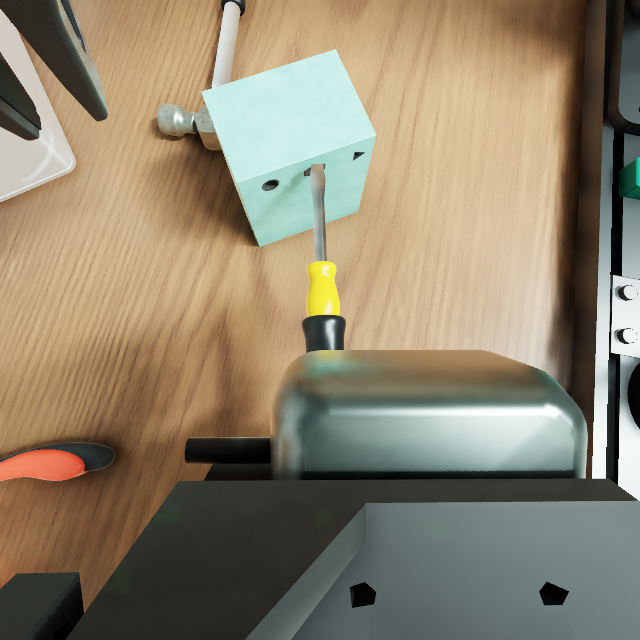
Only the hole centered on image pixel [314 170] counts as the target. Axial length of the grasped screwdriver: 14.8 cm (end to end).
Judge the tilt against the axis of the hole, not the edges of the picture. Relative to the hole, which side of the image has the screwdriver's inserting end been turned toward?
Right
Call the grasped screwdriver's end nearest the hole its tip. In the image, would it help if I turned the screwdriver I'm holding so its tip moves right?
No
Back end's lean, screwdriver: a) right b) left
b
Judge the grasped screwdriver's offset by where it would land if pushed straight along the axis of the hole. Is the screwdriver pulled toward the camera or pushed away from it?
pulled
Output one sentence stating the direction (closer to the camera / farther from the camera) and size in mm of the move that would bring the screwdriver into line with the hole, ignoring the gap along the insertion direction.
Move it 9.8 mm farther from the camera.
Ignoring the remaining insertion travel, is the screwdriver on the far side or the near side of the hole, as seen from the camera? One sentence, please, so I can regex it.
It is on the near side.
